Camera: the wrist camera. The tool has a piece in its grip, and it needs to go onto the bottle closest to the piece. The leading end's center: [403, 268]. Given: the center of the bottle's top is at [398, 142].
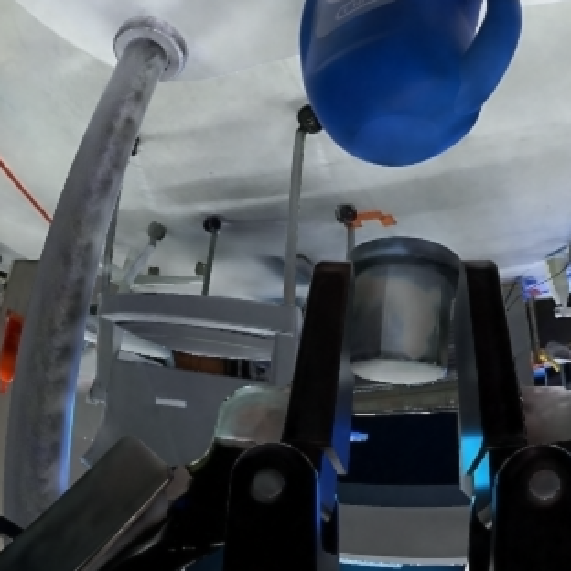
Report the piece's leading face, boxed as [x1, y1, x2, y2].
[344, 234, 464, 294]

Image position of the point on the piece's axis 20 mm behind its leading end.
[397, 354]

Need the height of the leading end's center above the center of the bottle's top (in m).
0.0355 m

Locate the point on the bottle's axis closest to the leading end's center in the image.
[403, 270]

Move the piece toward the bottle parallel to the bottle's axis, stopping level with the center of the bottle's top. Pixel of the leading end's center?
[398, 138]

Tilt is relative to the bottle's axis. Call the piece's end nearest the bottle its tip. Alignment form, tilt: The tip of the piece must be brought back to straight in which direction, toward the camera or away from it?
The tip must be brought back 9.9° toward the camera.

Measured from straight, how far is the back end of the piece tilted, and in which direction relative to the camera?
9.9°, toward the camera

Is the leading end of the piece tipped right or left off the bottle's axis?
Right

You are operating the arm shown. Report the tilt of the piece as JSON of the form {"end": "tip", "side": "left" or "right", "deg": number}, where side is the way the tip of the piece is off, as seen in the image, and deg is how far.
{"end": "tip", "side": "right", "deg": 5.1}

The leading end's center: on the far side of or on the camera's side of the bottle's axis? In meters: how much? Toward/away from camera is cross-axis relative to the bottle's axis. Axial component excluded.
Camera's side, 0.0016 m

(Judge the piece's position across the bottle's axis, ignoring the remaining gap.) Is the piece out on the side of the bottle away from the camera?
No
